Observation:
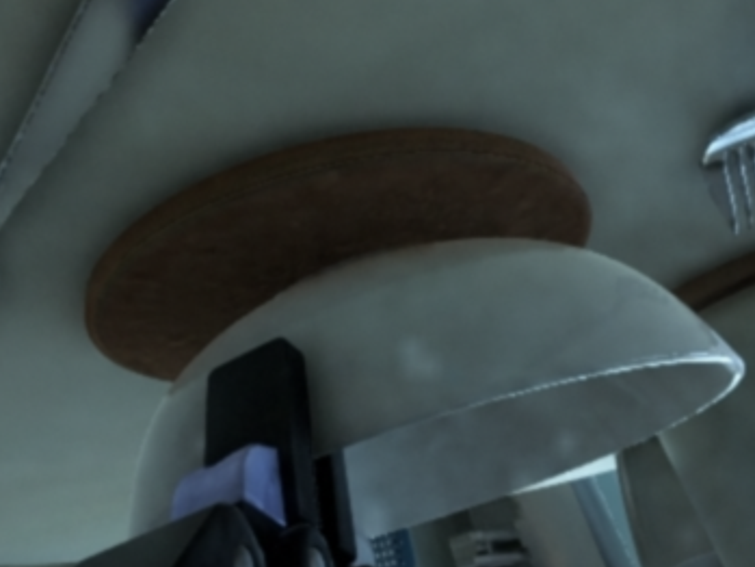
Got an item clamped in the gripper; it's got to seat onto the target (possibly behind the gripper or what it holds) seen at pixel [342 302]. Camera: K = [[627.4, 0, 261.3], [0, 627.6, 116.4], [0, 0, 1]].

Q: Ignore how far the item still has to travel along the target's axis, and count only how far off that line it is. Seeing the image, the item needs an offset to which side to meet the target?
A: The left
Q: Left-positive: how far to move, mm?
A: 9 mm
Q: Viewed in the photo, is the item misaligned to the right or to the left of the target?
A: Right
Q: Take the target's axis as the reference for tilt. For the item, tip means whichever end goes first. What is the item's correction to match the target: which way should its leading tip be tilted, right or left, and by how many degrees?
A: Right, 4 degrees
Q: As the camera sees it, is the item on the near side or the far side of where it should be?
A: the near side
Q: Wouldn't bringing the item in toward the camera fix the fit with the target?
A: No
